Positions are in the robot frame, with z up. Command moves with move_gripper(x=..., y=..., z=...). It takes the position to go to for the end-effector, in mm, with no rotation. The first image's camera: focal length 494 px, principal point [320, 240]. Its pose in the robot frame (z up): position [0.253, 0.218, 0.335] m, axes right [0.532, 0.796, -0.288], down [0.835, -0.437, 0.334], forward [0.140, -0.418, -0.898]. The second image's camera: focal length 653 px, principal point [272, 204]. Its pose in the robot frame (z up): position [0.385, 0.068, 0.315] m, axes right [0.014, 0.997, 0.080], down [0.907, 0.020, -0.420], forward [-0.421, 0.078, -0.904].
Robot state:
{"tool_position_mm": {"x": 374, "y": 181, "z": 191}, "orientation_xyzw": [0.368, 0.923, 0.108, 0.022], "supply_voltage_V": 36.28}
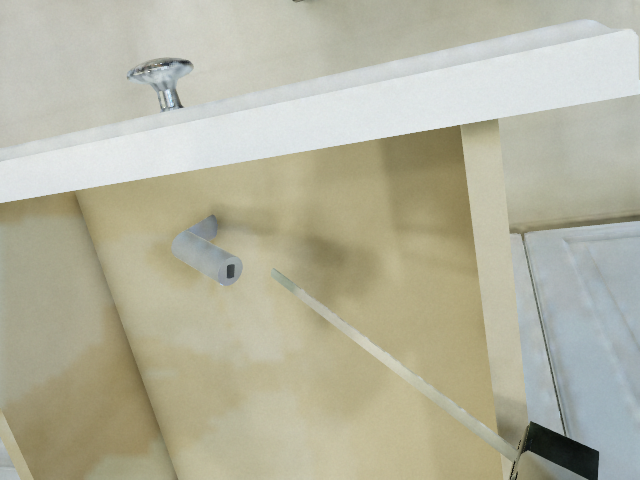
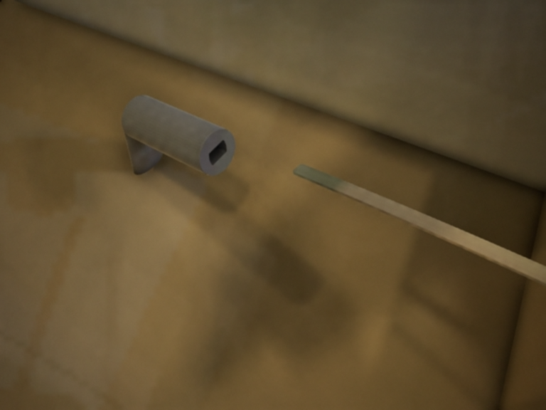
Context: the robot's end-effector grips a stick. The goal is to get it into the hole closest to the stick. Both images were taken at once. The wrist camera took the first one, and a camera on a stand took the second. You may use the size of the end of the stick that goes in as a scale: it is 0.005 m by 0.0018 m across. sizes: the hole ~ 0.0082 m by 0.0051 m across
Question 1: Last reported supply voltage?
36.28 V
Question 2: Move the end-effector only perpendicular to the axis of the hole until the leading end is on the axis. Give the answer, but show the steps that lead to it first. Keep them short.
Now at {"x": 374, "y": 181, "z": 191}
Move by {"x": 6, "y": -7, "z": 4}
x: 374 + 6 = 380
y: 181 - 7 = 174
z: 191 + 4 = 195
Answer: move_gripper(x=380, y=174, z=195)
